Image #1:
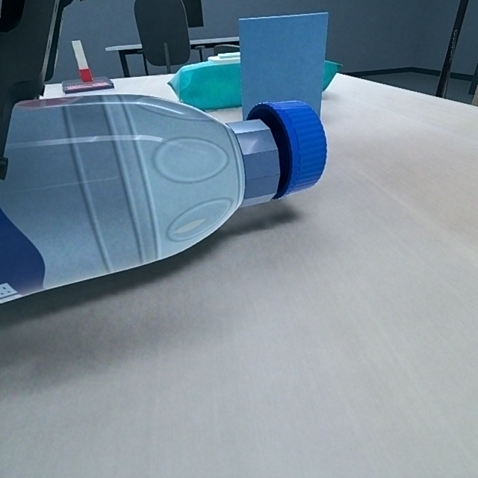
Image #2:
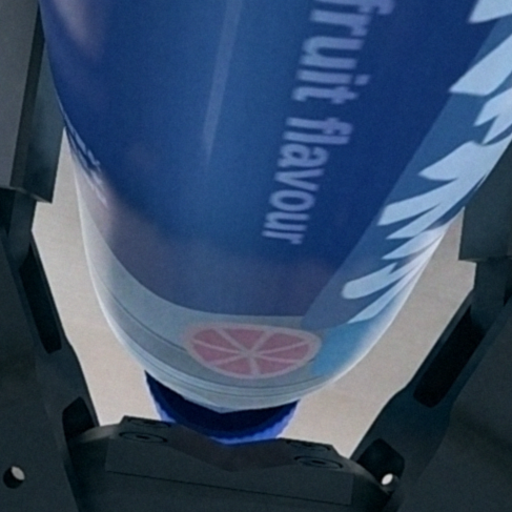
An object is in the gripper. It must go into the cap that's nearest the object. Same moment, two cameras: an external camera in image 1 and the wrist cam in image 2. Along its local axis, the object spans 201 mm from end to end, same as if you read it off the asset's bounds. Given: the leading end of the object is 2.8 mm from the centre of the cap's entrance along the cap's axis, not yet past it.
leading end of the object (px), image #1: (259, 161)
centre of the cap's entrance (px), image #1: (265, 153)
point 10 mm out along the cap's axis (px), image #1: (245, 157)
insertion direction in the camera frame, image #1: [0.89, -0.28, 0.37]
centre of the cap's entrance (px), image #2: (226, 358)
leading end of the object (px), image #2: (228, 342)
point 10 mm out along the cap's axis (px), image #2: (227, 342)
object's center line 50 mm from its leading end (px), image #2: (246, 250)
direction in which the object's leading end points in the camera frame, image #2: [-0.06, 0.48, 0.88]
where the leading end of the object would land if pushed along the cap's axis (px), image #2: (228, 347)
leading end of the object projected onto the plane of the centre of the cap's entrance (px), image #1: (265, 160)
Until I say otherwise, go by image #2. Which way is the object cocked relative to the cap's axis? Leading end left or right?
left
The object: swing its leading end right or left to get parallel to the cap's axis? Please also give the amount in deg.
right, 3.2°
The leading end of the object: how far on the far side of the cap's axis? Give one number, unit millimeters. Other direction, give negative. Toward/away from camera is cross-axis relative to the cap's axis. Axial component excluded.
3.0
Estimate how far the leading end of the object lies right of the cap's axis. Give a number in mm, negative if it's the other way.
0.2
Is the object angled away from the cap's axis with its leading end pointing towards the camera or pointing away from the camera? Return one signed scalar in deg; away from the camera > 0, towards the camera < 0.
1.3
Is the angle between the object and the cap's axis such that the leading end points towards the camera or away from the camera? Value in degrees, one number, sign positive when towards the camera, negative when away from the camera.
-1.3
